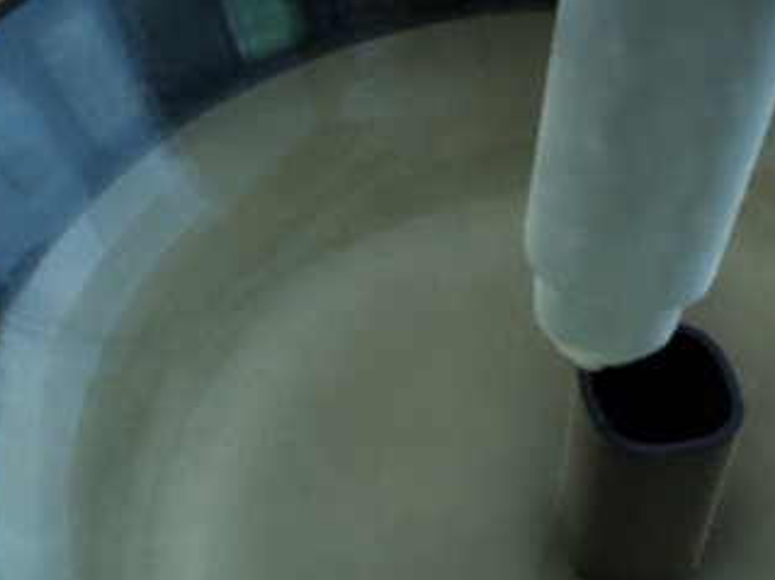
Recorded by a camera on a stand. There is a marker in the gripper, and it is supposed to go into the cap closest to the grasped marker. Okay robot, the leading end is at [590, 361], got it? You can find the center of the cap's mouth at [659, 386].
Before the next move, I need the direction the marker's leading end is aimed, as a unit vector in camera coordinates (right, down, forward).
[0.00, 0.59, 0.80]
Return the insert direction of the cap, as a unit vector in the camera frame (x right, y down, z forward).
[0.03, 0.66, 0.75]
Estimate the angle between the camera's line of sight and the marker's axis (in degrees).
31 deg
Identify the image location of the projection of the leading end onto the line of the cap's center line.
[665, 359]
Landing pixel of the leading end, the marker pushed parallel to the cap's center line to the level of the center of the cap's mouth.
[586, 387]
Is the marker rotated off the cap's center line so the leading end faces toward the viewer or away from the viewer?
away
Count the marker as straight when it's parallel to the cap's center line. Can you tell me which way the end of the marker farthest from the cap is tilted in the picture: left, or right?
Right
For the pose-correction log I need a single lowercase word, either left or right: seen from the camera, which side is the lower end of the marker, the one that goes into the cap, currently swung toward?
left
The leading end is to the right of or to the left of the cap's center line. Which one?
left
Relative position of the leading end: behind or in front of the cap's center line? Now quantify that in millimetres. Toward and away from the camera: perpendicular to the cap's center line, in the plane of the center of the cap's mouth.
in front, 2.3 mm
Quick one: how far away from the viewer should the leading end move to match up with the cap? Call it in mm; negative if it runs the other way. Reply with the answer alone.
2.3
